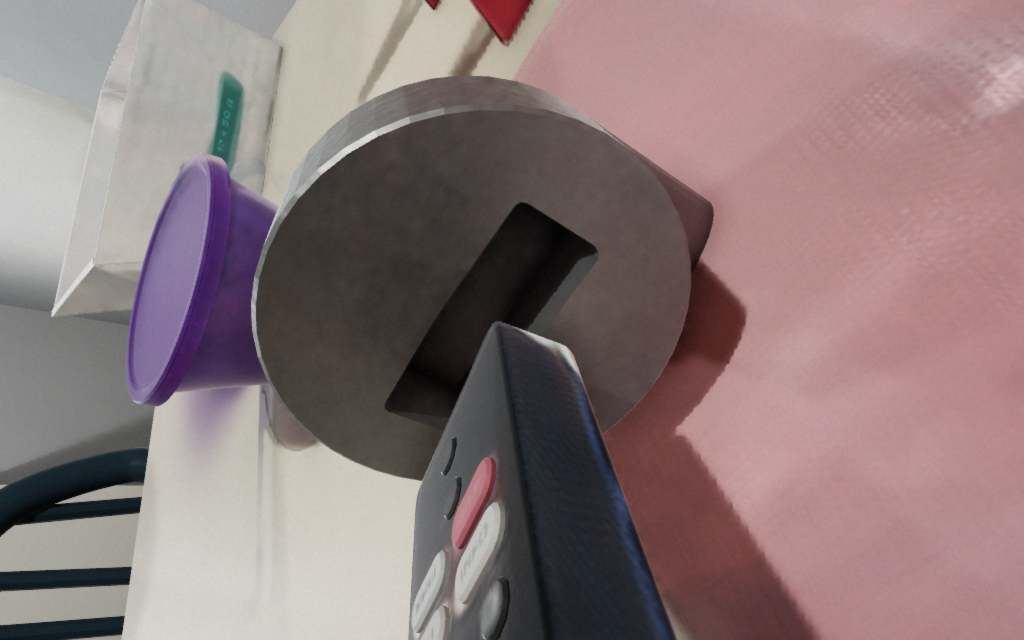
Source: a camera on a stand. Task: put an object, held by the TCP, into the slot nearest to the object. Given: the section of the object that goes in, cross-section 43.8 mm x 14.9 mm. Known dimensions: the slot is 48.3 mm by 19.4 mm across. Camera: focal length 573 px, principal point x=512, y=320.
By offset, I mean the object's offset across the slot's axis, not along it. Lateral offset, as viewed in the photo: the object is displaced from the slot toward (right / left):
Left
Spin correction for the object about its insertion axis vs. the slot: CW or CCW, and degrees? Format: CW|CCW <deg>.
CW 11
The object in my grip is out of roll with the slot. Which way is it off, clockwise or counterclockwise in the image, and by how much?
Counterclockwise, by 11°.
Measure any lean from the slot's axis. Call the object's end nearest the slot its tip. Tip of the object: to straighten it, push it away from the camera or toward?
Toward
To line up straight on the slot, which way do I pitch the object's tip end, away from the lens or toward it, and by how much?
Toward the lens, 4°
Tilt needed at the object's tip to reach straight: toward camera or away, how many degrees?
Toward, 4°
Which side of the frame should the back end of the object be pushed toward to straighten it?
Right
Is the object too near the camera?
No
